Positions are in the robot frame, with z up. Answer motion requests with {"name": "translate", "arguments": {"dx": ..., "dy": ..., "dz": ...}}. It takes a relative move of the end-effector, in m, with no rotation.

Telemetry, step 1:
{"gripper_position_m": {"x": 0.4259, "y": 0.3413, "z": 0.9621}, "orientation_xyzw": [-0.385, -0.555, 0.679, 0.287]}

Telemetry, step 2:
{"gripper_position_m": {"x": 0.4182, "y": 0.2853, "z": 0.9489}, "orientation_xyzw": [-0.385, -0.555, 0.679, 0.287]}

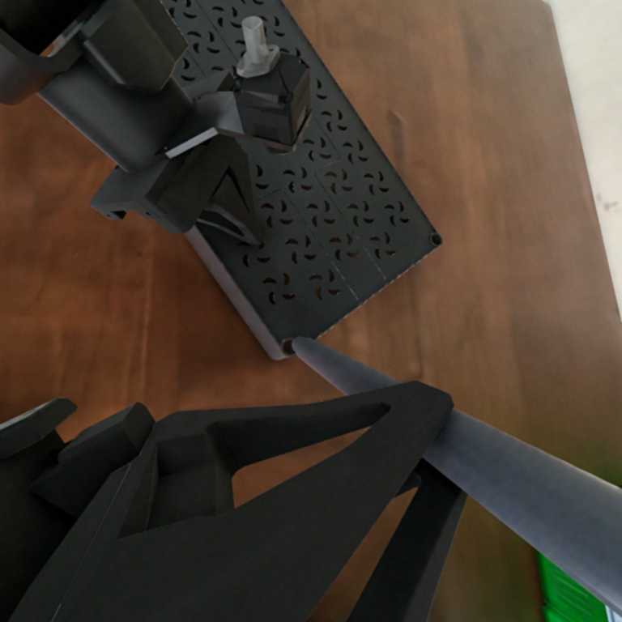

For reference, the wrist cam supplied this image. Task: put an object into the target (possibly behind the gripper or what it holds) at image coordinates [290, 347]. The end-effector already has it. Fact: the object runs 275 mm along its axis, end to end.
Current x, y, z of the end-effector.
{"x": 0.4182, "y": 0.2853, "z": 0.9489}

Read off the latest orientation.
[-0.385, -0.555, 0.679, 0.287]

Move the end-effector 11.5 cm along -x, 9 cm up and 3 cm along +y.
{"name": "translate", "arguments": {"dx": -0.1150, "dy": 0.0300, "dz": 0.0900}}

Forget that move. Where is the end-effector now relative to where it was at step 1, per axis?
{"x": -0.0077, "y": -0.0560, "z": -0.0132}
